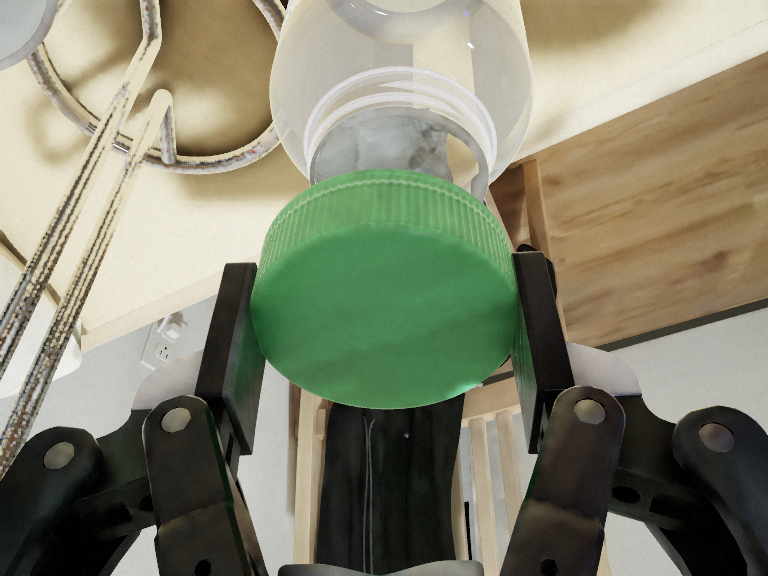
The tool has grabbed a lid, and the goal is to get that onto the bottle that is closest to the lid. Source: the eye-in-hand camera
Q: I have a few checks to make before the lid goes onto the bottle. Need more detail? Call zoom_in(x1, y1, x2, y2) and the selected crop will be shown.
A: zoom_in(190, 10, 550, 370)
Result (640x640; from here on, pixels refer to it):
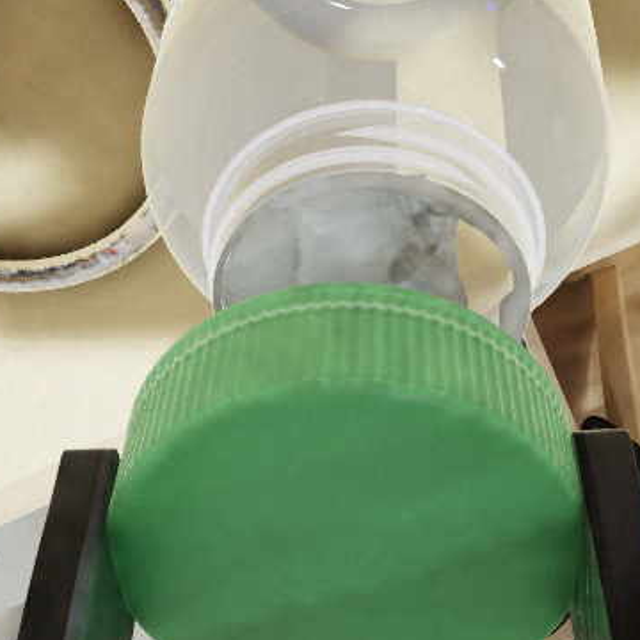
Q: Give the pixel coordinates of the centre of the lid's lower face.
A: (348, 466)
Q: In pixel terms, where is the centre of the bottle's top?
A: (371, 306)
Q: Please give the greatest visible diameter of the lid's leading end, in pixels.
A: 443
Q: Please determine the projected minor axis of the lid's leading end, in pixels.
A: 329
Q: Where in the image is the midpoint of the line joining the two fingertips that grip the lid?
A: (346, 470)
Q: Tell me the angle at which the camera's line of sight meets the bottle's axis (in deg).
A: 41
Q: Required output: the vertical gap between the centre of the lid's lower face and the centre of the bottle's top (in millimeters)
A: 32.9
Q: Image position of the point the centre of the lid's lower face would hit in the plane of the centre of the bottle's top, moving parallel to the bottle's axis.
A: (355, 302)
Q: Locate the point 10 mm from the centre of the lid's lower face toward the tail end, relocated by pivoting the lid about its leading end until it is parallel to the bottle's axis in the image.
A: (345, 525)
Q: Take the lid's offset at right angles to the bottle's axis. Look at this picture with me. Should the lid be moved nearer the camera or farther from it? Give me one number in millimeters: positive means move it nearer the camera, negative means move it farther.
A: -0.7 mm
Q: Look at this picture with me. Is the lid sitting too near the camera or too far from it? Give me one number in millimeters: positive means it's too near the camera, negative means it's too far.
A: +0.7 mm
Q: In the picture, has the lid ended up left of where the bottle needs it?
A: Yes
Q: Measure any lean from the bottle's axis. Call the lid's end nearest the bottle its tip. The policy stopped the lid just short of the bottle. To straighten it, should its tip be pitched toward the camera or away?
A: Its tip should be pitched toward the camera.
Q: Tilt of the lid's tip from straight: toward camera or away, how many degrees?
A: Away, 6°
